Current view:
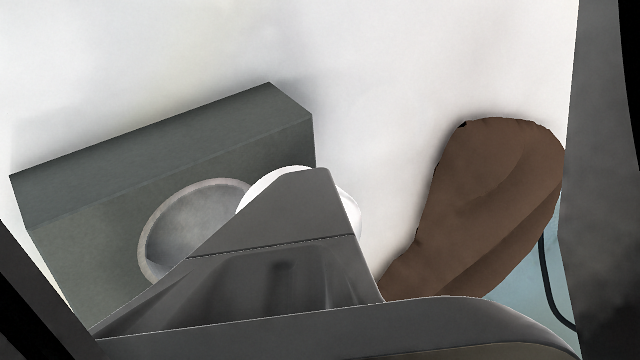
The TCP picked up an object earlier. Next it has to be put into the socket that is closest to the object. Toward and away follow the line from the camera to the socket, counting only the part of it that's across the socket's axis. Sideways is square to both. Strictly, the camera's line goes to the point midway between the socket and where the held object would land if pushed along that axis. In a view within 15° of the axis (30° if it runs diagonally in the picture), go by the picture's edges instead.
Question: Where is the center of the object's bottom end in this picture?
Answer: (282, 212)
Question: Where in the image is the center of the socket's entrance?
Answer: (206, 237)
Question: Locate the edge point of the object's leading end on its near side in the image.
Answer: (257, 177)
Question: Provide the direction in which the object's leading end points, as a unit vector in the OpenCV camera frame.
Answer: [-0.51, -0.45, 0.73]
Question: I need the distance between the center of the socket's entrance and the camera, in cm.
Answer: 14.4 cm
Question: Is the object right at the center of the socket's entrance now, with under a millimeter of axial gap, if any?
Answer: No
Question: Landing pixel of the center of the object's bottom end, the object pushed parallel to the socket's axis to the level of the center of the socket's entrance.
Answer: (254, 182)
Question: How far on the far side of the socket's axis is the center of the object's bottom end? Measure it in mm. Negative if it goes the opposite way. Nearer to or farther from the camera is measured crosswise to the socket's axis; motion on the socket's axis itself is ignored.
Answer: -4.4
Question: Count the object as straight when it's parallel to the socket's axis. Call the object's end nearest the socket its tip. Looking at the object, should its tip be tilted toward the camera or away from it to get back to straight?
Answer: toward
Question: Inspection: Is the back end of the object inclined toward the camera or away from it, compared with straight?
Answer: The back end is inclined 5° toward the camera.
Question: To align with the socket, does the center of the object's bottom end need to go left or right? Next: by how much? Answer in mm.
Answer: Left, 19.0 mm
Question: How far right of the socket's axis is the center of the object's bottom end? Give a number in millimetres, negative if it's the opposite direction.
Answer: 19.0
